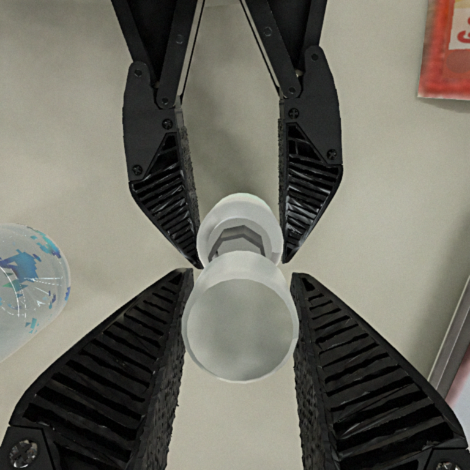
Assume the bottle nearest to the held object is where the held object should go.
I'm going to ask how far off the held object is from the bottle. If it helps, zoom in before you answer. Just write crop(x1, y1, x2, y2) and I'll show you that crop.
crop(150, 200, 300, 350)
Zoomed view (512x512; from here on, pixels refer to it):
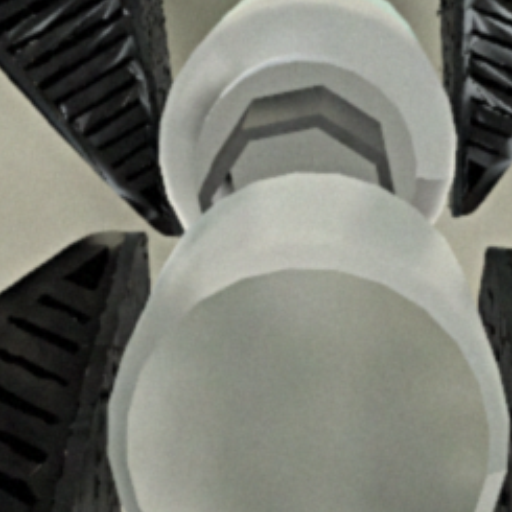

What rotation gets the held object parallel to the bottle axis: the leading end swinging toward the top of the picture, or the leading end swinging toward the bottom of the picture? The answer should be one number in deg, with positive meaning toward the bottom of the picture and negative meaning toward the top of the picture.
0

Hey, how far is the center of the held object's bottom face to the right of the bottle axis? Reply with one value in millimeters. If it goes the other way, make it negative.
1.7

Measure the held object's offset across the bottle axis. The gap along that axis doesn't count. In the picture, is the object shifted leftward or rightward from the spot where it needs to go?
It's shifted rightward.

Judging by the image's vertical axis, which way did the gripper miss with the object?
Down

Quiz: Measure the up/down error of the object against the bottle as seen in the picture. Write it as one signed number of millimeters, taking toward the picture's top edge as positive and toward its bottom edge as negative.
-3.0 mm
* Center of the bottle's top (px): (299, 214)
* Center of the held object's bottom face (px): (312, 331)
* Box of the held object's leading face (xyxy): [151, 172, 474, 485]
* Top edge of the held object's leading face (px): (312, 171)
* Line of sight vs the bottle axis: 12 degrees
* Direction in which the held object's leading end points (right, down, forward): [0.03, -0.14, 0.99]
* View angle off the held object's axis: 16 degrees

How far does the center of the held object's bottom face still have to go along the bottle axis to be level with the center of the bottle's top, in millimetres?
Can't tell exactly when looking along the axis: about 29 to 46 mm. A look from the side would help.
